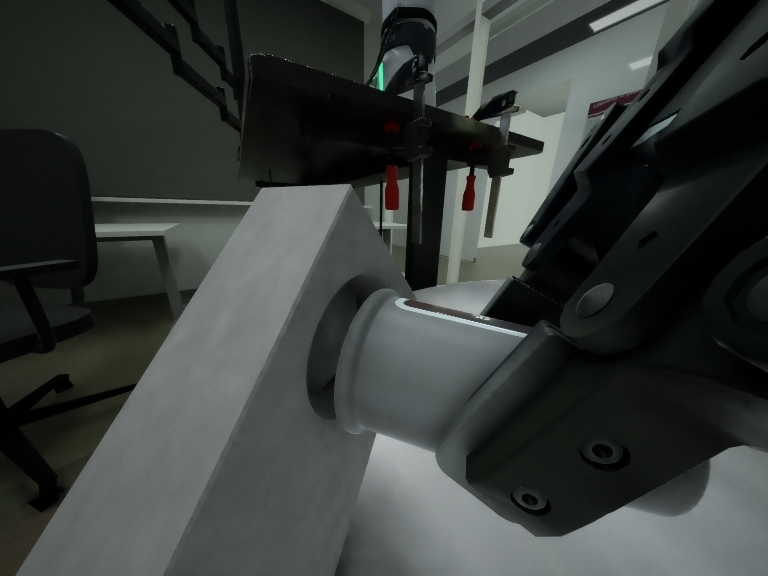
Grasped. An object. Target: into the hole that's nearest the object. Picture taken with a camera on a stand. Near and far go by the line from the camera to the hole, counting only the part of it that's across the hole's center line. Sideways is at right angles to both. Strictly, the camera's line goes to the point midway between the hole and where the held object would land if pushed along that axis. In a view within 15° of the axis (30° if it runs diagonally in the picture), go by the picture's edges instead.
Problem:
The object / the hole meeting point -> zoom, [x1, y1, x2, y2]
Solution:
[200, 260, 480, 540]
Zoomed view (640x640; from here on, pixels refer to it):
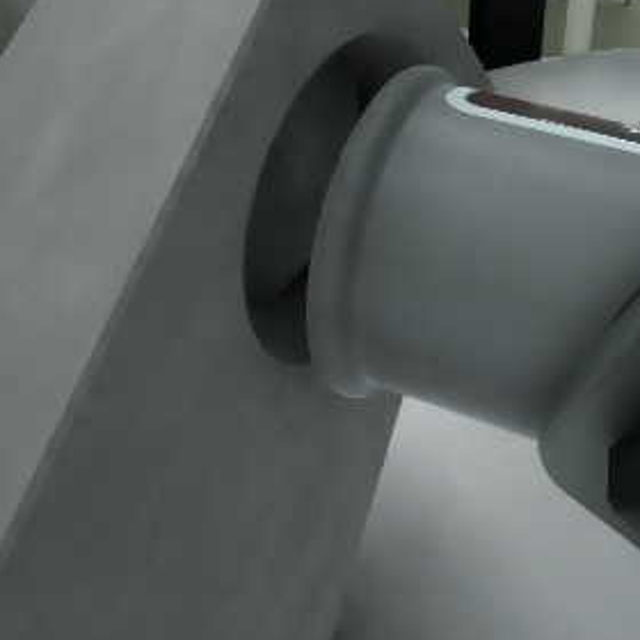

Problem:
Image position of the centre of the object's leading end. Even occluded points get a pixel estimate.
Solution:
[392, 216]

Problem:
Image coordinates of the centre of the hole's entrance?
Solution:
[363, 191]

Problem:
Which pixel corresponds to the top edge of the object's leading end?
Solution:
[434, 72]

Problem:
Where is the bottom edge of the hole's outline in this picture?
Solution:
[307, 364]

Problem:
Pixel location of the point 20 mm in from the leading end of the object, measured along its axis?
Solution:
[528, 257]

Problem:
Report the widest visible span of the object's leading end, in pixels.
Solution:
334

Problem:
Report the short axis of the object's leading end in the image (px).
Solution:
121

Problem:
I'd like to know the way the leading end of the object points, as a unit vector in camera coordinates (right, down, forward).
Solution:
[-0.91, -0.16, 0.38]

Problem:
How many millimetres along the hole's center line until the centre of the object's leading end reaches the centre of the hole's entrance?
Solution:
3.3 mm

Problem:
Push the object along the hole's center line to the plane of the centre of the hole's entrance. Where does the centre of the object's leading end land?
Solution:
[372, 210]

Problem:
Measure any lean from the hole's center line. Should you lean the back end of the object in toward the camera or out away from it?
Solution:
toward

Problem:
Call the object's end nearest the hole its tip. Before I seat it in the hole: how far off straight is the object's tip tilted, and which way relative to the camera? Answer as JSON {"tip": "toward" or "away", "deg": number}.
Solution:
{"tip": "toward", "deg": 3.2}

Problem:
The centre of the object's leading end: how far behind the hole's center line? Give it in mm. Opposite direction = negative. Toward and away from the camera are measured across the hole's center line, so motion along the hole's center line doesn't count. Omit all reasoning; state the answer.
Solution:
+4.5

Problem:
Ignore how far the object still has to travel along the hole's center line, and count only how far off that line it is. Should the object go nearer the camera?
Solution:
Yes
